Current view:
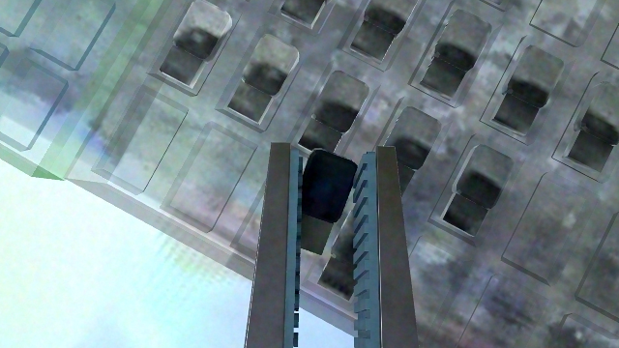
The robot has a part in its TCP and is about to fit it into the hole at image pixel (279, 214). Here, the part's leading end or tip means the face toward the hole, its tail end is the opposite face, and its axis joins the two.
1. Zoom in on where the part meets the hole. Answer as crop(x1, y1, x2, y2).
crop(200, 50, 460, 310)
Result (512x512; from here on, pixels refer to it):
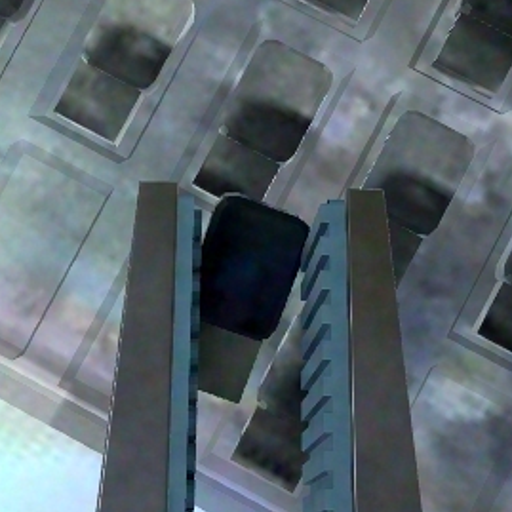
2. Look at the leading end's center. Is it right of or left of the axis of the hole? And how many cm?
1.33 cm right
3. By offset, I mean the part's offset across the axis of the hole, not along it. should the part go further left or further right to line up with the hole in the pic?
further left
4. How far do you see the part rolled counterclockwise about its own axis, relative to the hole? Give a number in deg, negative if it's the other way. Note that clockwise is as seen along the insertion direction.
8
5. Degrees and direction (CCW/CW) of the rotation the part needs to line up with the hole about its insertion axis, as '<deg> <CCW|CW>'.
8 CW
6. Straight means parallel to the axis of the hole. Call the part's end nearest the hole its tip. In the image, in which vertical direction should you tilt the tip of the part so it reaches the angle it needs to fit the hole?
Down
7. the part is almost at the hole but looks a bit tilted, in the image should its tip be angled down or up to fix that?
its tip should be angled down.
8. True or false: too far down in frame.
False
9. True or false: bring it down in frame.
True
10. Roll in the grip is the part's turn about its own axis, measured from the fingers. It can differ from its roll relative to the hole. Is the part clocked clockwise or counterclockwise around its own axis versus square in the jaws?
Clockwise
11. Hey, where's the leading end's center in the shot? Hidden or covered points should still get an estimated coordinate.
[233, 292]
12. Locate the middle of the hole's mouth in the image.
[155, 323]
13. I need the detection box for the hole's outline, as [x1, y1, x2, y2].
[57, 208, 253, 440]
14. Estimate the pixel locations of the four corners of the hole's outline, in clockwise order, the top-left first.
[153, 208], [253, 261], [158, 440], [57, 385]
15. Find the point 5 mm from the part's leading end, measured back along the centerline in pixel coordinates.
[234, 298]
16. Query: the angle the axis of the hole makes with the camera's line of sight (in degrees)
5
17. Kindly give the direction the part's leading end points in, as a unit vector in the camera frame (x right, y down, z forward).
[-0.01, -0.15, 0.99]
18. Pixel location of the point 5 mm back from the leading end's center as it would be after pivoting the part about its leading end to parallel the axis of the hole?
[233, 291]
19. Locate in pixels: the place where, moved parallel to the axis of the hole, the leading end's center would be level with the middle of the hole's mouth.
[233, 295]
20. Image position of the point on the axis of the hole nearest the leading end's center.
[145, 324]
